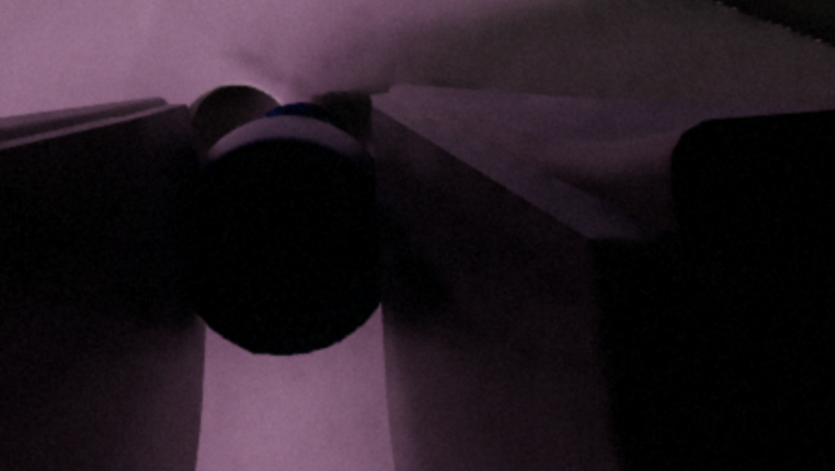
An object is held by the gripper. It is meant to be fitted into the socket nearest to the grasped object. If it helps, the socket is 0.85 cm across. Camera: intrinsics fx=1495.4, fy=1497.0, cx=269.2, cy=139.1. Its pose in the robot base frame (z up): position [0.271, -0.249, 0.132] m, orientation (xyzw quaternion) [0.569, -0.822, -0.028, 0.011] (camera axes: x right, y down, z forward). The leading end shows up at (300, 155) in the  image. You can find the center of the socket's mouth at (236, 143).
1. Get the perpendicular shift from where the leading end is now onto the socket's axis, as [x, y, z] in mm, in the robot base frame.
[2.3, 4.2, 0.0]
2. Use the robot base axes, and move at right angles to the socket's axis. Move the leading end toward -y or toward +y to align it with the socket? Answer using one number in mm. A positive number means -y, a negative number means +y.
-4.2
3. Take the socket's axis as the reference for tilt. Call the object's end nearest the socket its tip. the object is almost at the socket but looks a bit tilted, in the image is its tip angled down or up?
its tip is angled up.
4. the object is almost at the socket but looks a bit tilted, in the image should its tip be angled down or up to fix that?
its tip should be angled down.
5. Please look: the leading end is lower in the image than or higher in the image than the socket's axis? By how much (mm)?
Lower, 0.7 mm
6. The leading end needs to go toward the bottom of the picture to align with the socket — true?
No
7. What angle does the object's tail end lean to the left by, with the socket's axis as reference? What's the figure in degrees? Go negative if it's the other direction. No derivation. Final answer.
+2
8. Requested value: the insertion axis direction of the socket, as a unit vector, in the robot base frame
[0.00, 0.00, -1.00]
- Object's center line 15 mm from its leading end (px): (291, 199)
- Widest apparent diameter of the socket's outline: 116 px
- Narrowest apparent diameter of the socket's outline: 114 px
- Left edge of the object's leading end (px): (244, 154)
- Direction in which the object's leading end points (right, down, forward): [0.05, -0.17, 0.98]
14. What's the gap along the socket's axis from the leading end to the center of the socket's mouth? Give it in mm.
Can't tell exactly from nearly end-on: roughly 0 to 7 mm. A side view would settle it.
